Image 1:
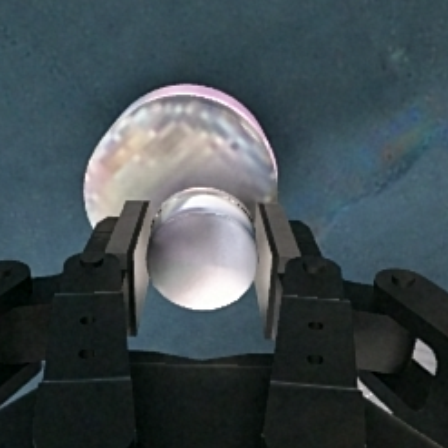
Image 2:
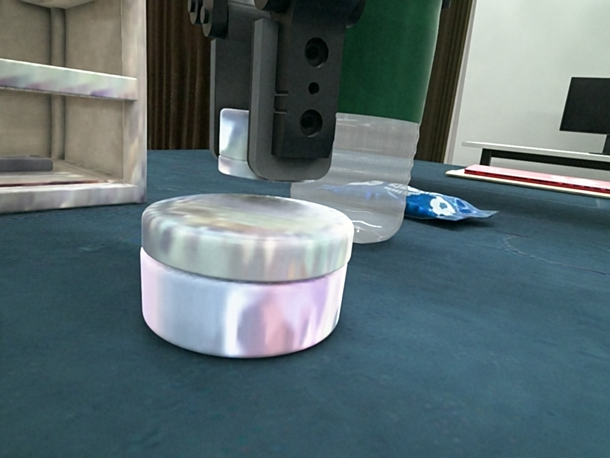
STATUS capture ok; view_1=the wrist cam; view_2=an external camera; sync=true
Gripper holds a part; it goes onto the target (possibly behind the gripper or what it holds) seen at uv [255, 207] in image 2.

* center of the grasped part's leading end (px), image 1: [203, 233]
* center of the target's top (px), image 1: [176, 202]
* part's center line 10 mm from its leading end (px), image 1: [202, 248]
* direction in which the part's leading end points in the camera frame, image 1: [0.07, -0.35, 0.93]
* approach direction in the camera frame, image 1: [0.06, -0.36, 0.93]
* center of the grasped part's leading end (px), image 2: [266, 176]
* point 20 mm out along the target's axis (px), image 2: [260, 137]
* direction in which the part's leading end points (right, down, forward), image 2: [-0.09, 0.96, 0.25]
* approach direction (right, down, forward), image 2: [-0.09, 0.97, 0.24]
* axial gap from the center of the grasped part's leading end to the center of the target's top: 8 mm
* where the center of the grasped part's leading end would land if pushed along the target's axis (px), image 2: [265, 201]
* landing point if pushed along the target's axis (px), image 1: [203, 222]
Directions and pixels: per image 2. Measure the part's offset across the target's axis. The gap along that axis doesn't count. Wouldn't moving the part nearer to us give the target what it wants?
Yes
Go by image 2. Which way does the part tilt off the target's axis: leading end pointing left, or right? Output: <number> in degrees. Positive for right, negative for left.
+0.2
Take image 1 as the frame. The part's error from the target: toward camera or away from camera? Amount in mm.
Away from camera, 6 mm.
